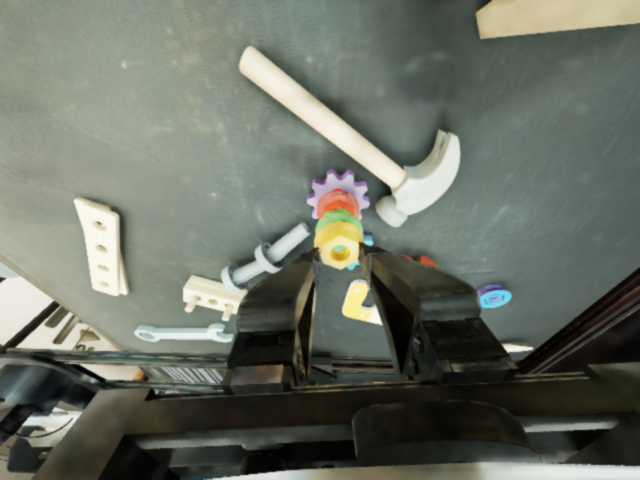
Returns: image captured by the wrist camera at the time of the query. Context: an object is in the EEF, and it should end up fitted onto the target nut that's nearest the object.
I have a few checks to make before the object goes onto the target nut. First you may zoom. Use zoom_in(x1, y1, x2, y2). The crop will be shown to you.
zoom_in(280, 180, 380, 280)
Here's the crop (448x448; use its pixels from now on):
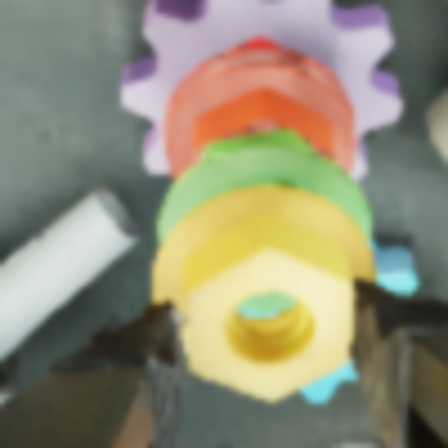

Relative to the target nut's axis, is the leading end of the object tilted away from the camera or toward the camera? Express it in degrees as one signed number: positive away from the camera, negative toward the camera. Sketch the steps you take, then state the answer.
Leading end at [263, 282]
10 mm back along its center line: [268, 319]
If it were straight, that would be at [264, 326]
The difference has a component of 6.5 px toward the camera
At about 4.97 px/mm, that's 6.5 / 4.97 = 1.3 mm
Its rear end leans asin(1.3 / 10) = 7° that way, so its leading end points away from the camera
Final answer: 7

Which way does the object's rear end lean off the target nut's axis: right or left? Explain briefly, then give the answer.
Leading end at [263, 282]
10 mm back along its center line: [268, 319]
If it were straight, that would be at [264, 326]
The difference has a component of 4.6 px right
At about 6.83 px/mm, that's 4.6 / 6.83 = 0.7 mm
Its rear end leans asin(0.7 / 10) = 4° that way, so its leading end points left
Final answer: Right

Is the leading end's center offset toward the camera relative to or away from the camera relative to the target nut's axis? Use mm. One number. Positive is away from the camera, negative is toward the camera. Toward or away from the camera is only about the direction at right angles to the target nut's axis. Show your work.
Leading end at [263, 282], target nut at [264, 237]
Gap along the axis ≈ 10.8 mm
Pushed straight on, it lands at [262, 239]
Its miss has a component of 1.5 px away from the camera
Scale that way ≈ 4.81 px/mm
Offset = 1.5 / 4.81 = 0.3 mm
Final answer: 0.3

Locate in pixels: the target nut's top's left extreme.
[157, 240]

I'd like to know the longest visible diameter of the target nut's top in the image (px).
214

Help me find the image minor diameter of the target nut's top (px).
168
